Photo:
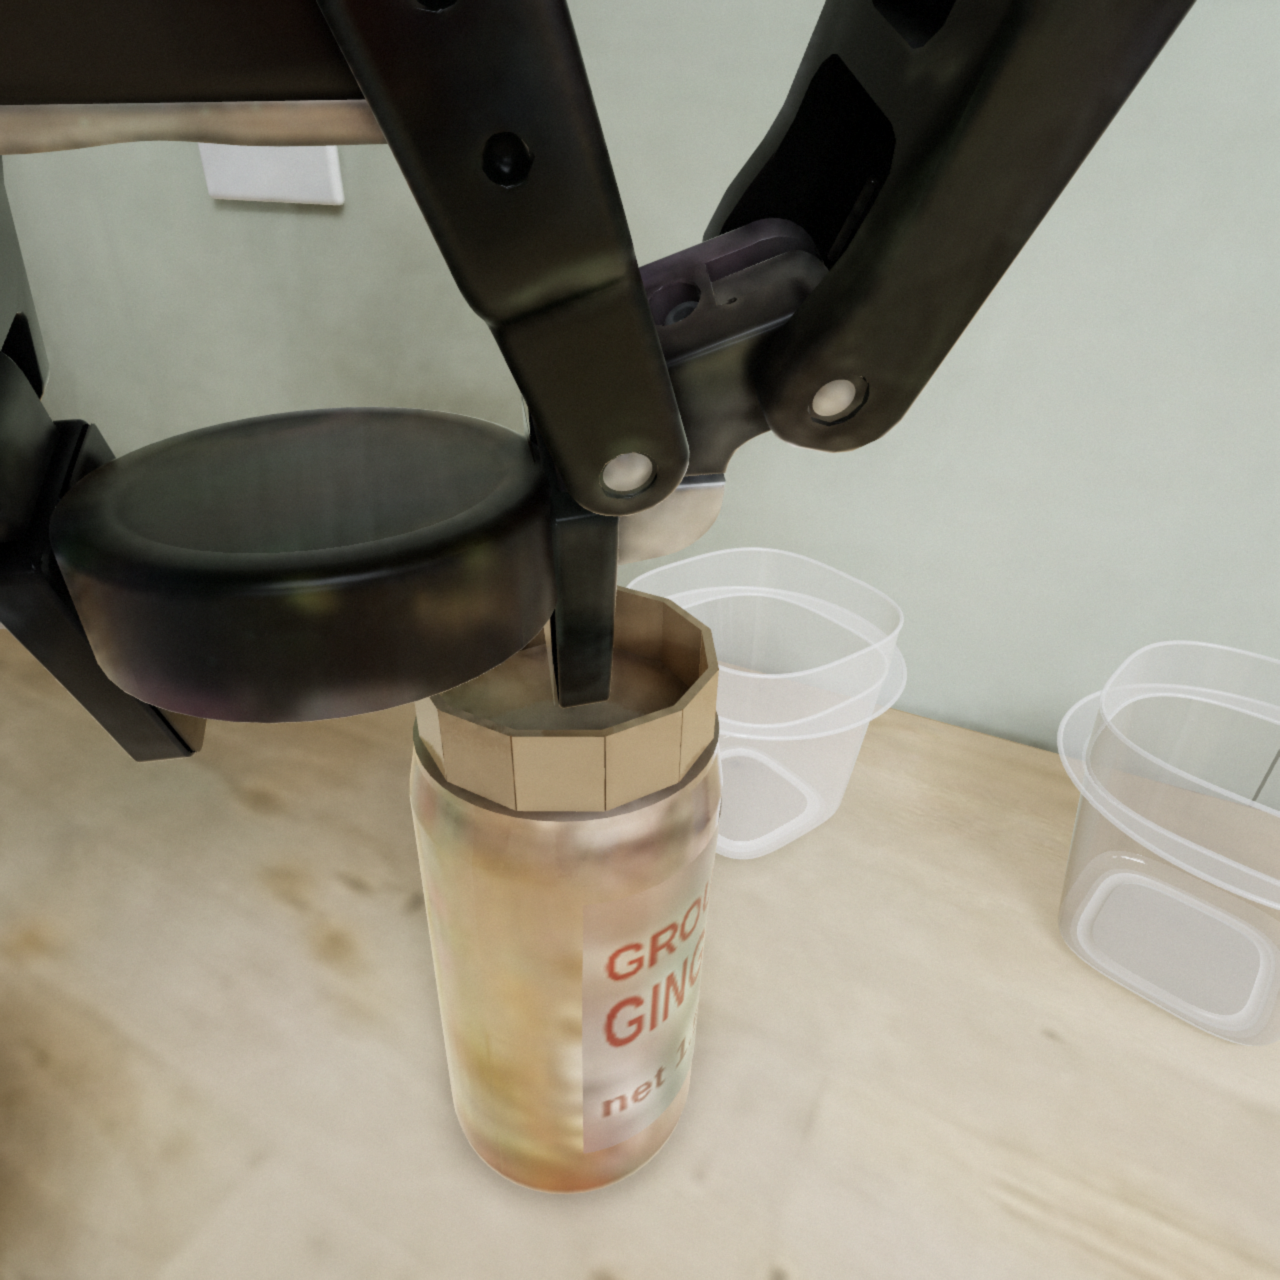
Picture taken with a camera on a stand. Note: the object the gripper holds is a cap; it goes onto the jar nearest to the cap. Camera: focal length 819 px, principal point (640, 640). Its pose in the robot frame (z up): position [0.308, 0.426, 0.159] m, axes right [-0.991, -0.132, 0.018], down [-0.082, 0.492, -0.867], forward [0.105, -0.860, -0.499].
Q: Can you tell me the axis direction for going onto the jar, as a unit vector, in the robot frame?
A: [0.00, 0.00, -1.00]
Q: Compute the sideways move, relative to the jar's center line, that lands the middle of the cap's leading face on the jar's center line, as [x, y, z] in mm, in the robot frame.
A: [-20.7, -19.4, 0.0]
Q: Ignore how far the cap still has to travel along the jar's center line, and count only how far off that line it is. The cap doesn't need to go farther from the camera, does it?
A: Yes, it does.
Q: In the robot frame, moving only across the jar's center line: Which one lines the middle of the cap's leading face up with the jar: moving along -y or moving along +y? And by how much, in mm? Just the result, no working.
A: -y, 19.4 mm
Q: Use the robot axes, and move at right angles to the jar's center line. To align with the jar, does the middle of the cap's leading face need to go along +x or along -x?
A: -x
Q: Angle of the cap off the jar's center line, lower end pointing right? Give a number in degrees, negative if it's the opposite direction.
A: +0.9
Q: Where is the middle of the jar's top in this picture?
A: (566, 648)
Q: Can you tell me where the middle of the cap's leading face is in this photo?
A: (343, 598)
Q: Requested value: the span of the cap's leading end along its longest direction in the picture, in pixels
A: 467 px
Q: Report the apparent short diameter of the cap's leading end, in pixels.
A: 199 px
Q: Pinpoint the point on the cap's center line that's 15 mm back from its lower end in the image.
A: (317, 468)
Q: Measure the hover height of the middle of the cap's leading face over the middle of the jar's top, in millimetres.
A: 15.9 mm
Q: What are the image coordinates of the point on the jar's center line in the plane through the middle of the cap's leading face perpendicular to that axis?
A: (562, 543)
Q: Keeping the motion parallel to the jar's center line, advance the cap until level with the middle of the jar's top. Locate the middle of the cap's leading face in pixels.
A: (365, 714)
